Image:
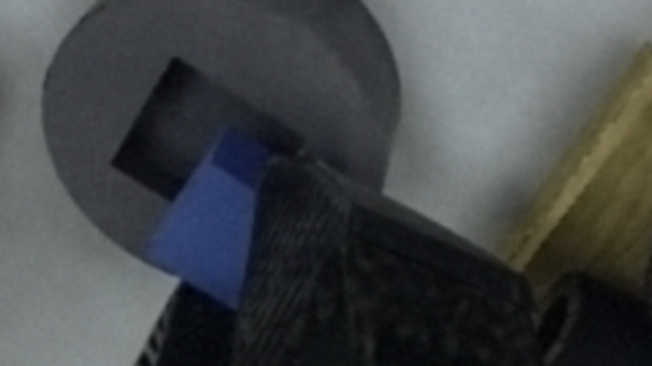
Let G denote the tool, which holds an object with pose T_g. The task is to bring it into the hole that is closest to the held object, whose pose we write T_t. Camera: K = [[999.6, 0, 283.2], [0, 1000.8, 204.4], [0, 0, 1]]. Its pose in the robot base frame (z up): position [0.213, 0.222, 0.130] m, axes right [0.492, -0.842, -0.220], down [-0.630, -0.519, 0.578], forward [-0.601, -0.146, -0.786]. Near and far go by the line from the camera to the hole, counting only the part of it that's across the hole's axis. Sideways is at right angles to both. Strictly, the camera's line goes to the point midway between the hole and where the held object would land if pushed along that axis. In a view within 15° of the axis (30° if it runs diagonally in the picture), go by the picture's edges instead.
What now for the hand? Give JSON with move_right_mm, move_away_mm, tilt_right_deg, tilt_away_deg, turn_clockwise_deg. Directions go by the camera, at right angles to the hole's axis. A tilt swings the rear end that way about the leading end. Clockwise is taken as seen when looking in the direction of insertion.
{"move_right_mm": -11.1, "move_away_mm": -3.7, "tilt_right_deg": -1, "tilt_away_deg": 1, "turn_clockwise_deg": -1}
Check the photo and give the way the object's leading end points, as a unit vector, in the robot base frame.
[-0.02, 0.01, -1.00]
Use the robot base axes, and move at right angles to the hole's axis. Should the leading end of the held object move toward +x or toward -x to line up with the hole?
+x
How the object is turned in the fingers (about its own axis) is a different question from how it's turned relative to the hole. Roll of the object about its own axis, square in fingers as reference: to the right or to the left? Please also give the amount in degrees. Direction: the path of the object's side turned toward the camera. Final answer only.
right, 1 degree
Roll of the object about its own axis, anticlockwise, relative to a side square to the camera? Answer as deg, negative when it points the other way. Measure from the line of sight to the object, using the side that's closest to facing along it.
-13
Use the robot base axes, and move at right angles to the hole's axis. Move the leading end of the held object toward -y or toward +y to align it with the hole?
+y
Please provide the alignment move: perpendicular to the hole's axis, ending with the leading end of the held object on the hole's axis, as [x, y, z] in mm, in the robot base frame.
[2.1, 11.5, 0.0]
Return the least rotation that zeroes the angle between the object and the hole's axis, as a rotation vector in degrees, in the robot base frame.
[0, -1, 0]
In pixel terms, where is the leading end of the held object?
(254,207)
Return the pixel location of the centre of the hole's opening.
(207,154)
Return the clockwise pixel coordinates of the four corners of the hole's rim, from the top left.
(173,55), (313,143), (238,242), (109,164)
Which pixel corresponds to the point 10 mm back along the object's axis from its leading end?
(240,242)
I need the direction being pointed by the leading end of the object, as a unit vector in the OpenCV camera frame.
[0.20, -0.57, 0.80]
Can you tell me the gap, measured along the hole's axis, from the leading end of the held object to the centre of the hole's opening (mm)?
3.2 mm
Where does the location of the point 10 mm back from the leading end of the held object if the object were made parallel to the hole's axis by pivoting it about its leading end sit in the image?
(239,242)
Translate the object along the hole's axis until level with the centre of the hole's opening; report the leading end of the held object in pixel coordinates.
(259,197)
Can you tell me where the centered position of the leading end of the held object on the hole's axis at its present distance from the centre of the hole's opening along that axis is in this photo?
(202,164)
